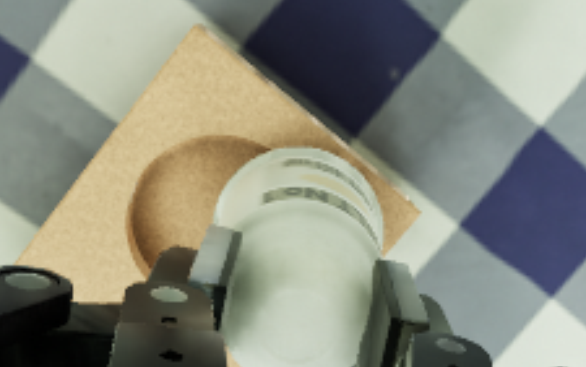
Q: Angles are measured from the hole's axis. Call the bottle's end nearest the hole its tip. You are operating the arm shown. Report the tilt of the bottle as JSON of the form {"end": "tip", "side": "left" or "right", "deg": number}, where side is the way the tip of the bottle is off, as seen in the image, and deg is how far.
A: {"end": "tip", "side": "right", "deg": 4}
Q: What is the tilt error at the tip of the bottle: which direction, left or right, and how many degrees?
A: Right, 4°
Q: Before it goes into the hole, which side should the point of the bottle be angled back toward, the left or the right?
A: It should be angled back toward the left.
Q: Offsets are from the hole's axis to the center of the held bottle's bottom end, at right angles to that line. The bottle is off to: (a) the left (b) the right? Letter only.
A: b
